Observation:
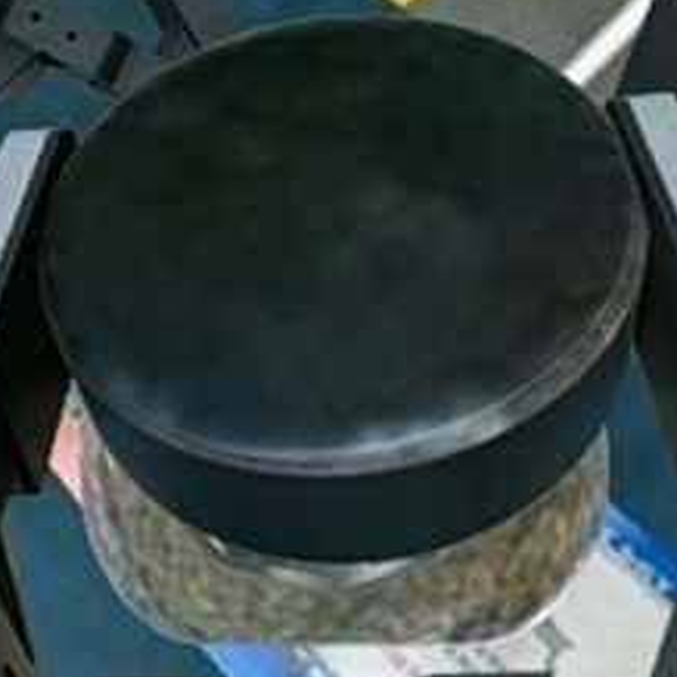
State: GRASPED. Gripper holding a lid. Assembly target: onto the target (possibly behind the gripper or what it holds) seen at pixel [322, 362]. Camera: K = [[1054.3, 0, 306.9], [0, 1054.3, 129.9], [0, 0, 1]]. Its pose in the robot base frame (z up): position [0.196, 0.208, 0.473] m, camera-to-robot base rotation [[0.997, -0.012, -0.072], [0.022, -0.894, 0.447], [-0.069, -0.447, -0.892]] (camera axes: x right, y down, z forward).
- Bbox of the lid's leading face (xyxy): [82, 123, 627, 570]
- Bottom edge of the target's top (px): [323, 591]
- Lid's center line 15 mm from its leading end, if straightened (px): [344, 264]
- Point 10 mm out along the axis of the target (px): [317, 343]
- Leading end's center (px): [349, 305]
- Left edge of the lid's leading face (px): [87, 318]

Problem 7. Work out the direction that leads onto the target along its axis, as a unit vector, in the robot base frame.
[0.00, 0.00, -1.00]

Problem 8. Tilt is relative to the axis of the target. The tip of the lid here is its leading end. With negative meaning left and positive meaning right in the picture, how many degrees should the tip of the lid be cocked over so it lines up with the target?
-3°

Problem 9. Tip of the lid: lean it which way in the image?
Left

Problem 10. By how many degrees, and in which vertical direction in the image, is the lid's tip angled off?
21° down

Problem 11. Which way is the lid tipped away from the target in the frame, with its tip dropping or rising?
dropping
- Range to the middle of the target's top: 15.1 cm

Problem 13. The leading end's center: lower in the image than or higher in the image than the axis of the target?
Higher

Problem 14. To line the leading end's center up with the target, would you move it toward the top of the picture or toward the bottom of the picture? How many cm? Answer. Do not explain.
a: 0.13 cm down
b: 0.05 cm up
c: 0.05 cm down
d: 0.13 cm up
a
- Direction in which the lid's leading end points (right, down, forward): [0.11, 0.73, 0.67]

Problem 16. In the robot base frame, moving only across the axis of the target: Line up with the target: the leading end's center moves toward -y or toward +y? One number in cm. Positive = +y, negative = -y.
-0.14
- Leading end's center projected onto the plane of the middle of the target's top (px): [354, 352]

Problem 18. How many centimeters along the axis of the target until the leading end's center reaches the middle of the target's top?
Hard to tell when looking along the axis: roughly 1.60 to 3.20 cm. A side view would settle it.
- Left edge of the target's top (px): [114, 365]

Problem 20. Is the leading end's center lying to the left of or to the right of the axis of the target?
Right

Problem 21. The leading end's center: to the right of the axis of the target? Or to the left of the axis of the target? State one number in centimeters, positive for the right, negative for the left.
0.46
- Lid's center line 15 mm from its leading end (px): [338, 222]
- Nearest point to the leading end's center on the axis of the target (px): [311, 316]
